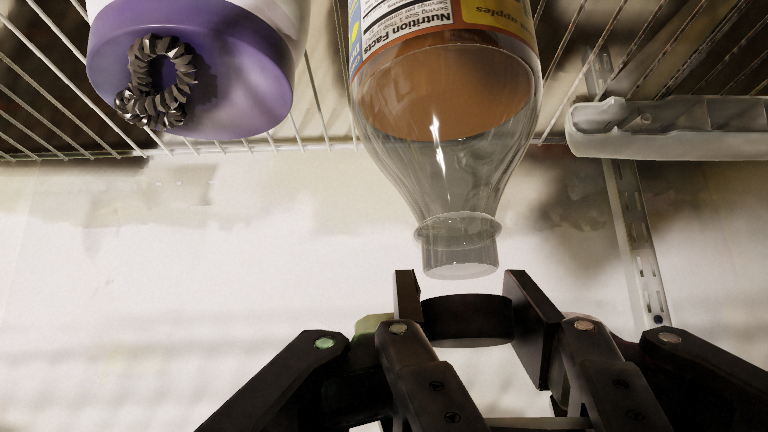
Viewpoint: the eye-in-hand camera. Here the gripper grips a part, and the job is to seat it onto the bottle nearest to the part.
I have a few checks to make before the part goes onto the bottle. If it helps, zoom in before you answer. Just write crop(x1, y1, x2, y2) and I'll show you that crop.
crop(390, 230, 520, 360)
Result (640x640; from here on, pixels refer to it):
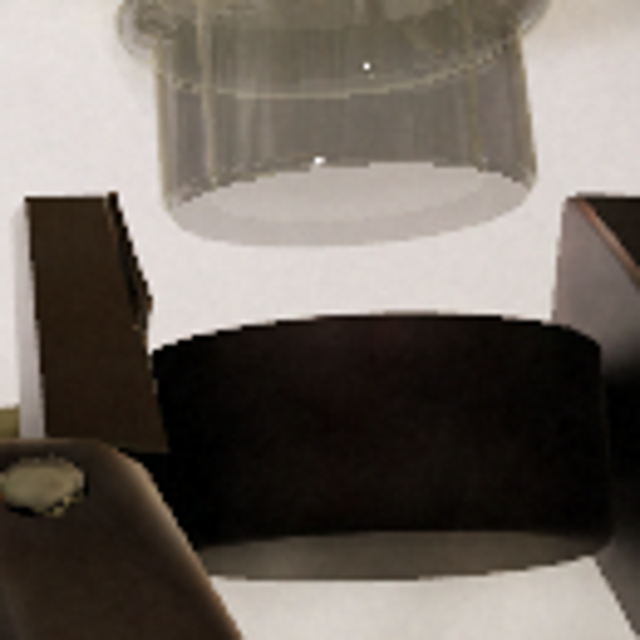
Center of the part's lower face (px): [364, 359]
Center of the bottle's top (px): [347, 211]
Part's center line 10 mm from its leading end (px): [375, 514]
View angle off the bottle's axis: 76°

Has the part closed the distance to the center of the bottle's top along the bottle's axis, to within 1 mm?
No
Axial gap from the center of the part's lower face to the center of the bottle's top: 9 mm
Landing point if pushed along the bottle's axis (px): [353, 222]

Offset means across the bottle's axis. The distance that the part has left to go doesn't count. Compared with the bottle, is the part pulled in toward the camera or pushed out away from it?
Pushed out

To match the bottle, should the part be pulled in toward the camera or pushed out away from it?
Pulled in

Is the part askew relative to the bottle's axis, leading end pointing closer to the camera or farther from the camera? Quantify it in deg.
1° farther
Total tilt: 1°
